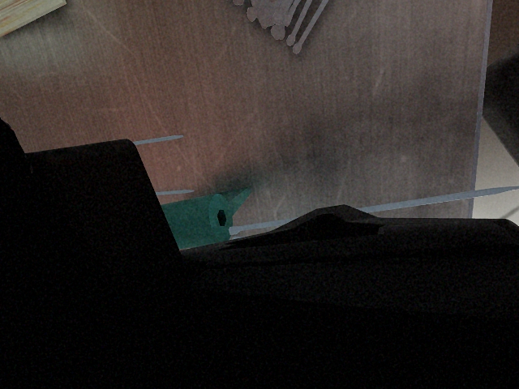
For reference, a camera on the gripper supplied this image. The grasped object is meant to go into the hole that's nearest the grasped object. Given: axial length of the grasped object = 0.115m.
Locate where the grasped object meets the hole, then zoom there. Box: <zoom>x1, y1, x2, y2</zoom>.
<zoom>190, 180, 300, 290</zoom>
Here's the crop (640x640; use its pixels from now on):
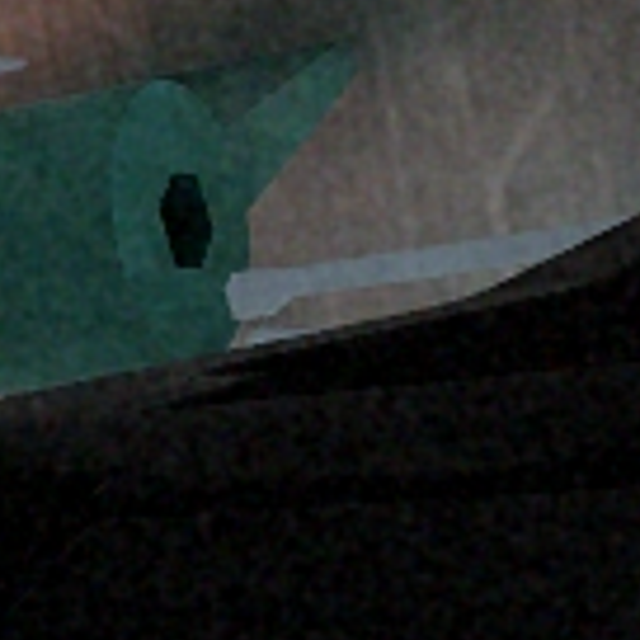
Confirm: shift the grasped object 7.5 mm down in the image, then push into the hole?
No. That move goes the wrong way. Swing the grasped object's rear end 6° away from the camera, pivoting on its leading end. Move the grasped object 7.5 mm up in the image. Then push it straight in.
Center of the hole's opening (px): [187, 220]
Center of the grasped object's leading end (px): [228, 297]
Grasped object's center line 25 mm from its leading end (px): [483, 260]
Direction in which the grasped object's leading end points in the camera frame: [-0.90, 0.18, 0.40]
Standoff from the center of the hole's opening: 3.2 mm
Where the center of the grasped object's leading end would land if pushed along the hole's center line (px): [196, 302]
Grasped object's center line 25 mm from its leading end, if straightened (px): [493, 257]
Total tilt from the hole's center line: 6°
